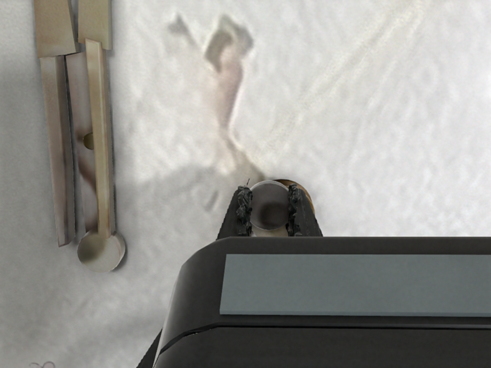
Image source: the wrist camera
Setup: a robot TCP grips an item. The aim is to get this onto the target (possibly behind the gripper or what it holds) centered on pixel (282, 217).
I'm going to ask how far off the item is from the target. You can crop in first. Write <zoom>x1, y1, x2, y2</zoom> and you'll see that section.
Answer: <zoom>190, 100, 340, 250</zoom>
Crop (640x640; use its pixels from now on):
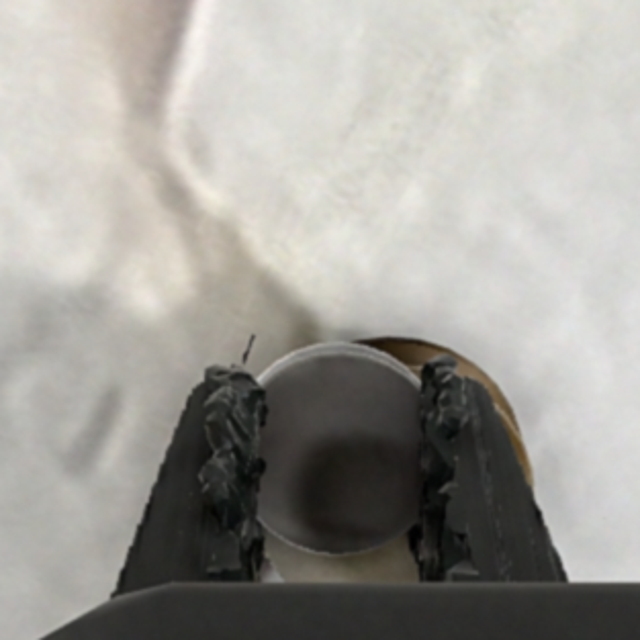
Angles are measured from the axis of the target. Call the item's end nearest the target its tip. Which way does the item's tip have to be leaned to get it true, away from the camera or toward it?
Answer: Toward
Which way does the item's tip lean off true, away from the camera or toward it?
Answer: Away
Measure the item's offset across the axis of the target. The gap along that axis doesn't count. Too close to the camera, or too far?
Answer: Too close.
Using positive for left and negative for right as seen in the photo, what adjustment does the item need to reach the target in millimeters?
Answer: -4.1 mm
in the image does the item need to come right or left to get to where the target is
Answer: right
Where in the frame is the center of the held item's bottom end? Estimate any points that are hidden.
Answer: [337, 442]
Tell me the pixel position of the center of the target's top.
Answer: [393, 501]
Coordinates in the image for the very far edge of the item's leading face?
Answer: [348, 539]
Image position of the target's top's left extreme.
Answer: [252, 515]
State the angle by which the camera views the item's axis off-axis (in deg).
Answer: 16
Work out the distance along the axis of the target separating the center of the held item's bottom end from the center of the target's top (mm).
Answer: 1.3
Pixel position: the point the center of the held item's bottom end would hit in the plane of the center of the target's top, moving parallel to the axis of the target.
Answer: [337, 436]
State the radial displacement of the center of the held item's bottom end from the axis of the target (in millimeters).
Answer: 7.5
